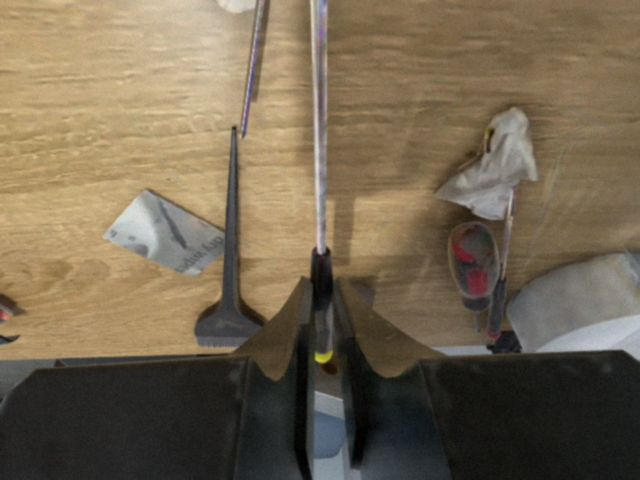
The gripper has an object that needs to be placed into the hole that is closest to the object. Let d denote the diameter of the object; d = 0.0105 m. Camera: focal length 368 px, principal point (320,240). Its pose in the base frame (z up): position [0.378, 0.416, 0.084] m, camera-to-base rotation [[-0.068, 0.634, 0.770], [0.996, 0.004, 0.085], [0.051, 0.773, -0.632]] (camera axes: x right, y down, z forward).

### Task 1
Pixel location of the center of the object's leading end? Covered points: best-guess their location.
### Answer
(322,354)

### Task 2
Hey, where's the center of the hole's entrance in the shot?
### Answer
(331,363)

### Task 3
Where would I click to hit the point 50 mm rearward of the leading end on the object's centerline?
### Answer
(321,305)

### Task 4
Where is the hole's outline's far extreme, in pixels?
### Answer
(334,353)

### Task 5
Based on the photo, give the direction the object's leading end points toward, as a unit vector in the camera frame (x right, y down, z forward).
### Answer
[0.01, 0.64, 0.77]

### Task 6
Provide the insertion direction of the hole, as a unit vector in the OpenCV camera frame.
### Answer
[-0.12, 0.63, 0.76]

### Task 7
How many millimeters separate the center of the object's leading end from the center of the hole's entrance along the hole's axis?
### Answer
8.3 mm

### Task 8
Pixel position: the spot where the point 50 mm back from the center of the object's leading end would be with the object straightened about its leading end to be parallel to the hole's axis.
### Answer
(337,305)

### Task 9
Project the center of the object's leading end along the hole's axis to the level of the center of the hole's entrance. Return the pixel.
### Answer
(320,360)

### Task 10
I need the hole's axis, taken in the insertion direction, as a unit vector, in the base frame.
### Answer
[1.00, -0.05, 0.00]

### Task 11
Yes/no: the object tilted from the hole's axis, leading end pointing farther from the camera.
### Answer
yes

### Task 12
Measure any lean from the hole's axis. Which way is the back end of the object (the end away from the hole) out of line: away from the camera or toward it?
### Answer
Toward it

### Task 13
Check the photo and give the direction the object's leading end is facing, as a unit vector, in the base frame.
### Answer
[1.00, 0.08, 0.00]

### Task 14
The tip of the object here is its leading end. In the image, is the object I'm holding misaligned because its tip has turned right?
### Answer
Yes

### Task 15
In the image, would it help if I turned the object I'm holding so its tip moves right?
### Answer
No

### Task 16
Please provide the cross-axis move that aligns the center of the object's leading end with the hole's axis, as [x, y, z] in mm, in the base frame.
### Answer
[0.3, 5.8, 1.8]

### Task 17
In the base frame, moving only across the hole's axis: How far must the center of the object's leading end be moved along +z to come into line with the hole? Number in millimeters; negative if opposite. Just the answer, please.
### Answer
+1.8
